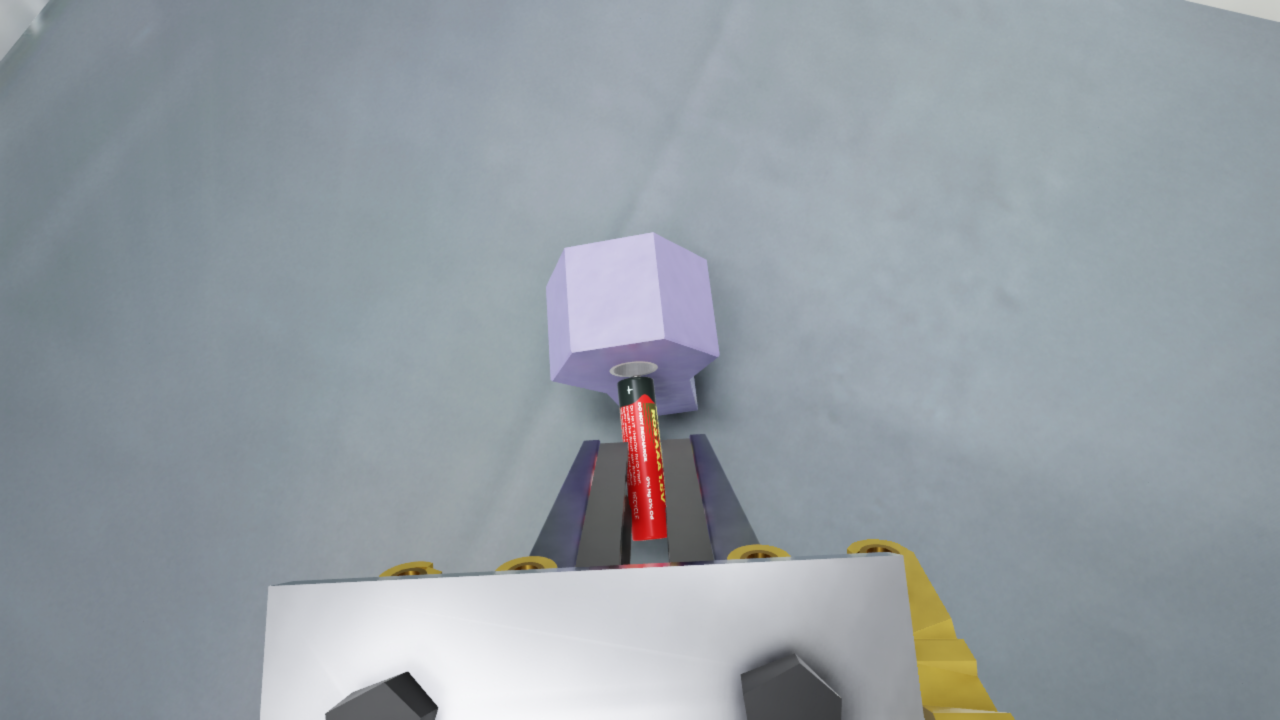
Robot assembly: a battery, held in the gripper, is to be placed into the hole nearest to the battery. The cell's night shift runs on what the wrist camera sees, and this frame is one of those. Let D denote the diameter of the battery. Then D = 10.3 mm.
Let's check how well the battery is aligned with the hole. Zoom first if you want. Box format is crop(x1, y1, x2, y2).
crop(570, 310, 770, 510)
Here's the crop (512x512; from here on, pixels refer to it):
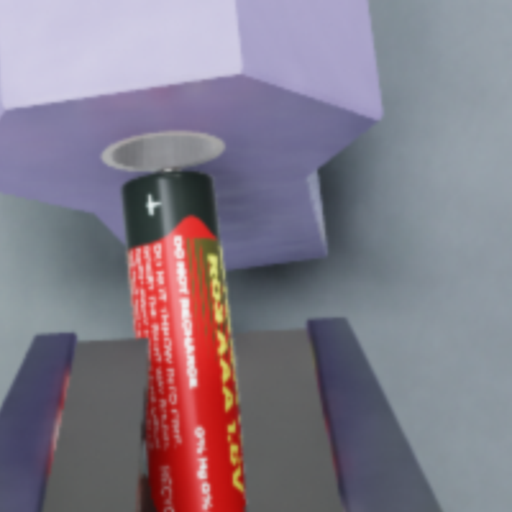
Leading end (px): [165, 171]
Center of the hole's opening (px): [163, 152]
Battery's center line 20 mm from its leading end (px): [185, 353]
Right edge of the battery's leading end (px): [212, 166]
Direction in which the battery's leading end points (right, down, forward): [-0.10, -0.97, 0.24]
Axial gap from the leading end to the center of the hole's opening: 2.4 mm
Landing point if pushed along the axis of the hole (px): [164, 150]
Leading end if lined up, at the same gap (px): [165, 173]
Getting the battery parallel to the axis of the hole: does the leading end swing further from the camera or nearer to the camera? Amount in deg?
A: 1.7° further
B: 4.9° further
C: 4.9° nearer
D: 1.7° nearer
B
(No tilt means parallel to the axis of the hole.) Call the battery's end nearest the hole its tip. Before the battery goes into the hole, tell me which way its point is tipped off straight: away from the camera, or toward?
Toward
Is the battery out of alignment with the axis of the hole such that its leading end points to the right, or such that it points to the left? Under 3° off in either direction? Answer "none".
none
